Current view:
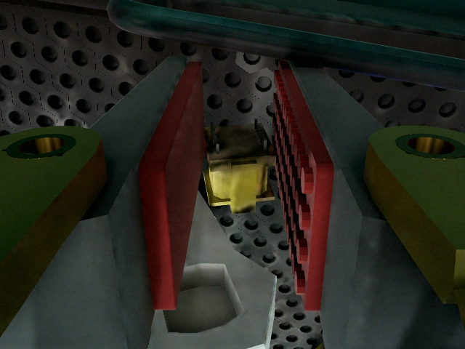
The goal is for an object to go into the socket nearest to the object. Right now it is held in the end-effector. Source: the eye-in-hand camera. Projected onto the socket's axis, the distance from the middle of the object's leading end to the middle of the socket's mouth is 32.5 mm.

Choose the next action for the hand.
Turn the object 9 degrees counterclockwise, as seen from its back end. Move the object 11 mm left and 4 mm closer to the camera. Then guide it straight in.
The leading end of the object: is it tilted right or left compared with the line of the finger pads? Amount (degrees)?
0 degrees
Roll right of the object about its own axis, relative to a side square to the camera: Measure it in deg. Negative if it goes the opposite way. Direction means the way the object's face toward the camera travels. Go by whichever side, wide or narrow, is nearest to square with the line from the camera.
10
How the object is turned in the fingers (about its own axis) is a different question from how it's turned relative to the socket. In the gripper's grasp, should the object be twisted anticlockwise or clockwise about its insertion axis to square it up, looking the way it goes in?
Clockwise
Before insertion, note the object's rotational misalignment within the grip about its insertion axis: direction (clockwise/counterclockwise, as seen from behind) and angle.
Counterclockwise, 10°
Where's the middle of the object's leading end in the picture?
[237, 190]
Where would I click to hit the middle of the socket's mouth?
[198, 295]
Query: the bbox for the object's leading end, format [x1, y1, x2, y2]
[203, 169, 272, 214]
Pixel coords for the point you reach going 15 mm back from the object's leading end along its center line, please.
[237, 136]
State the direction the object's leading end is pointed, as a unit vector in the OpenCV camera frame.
[0.00, 0.83, 0.56]
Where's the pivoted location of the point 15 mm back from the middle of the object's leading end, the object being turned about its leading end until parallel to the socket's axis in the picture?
[237, 136]
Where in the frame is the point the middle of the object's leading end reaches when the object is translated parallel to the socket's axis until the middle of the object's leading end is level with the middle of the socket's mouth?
[237, 282]
